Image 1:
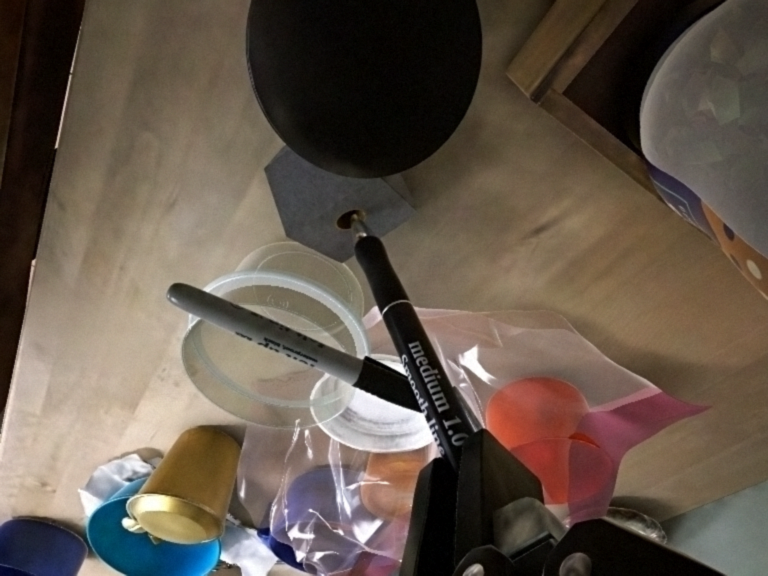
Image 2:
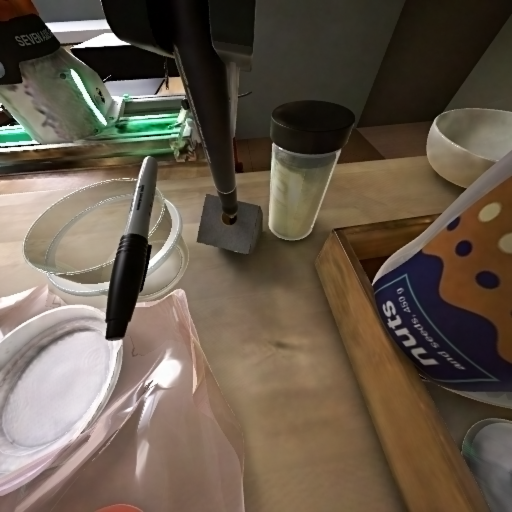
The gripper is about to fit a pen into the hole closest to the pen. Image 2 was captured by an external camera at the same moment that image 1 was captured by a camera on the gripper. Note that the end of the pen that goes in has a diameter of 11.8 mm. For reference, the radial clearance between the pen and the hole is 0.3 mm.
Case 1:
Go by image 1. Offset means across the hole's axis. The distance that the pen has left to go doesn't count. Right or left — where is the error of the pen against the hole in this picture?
Right

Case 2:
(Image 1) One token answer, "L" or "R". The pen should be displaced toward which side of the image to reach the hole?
L

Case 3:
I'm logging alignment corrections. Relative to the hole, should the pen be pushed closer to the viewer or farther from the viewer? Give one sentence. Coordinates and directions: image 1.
It should be pushed farther from the viewer.

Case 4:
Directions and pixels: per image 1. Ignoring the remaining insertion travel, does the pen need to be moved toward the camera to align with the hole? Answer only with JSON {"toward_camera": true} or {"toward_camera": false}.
{"toward_camera": false}

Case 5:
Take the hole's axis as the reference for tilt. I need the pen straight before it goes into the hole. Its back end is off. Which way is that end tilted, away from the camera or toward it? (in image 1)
Toward the camera.

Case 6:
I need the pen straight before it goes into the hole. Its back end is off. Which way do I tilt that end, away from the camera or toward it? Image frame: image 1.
Away from the camera.
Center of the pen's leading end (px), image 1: [353, 216]
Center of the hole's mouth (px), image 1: [351, 219]
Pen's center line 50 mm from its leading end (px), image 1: [395, 306]
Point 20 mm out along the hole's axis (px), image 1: [367, 259]
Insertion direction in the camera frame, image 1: [-0.36, -0.84, 0.40]
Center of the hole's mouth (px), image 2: [229, 217]
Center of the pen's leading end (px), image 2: [231, 216]
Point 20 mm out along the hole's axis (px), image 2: [222, 214]
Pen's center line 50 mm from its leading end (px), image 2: [225, 185]
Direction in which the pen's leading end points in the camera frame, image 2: [-0.07, 0.11, 0.99]
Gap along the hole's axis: 0.4 mm
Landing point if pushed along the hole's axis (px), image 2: [232, 216]
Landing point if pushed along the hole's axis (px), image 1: [353, 215]

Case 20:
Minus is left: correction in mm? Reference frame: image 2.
-2.4 mm

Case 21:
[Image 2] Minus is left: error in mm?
2.4 mm
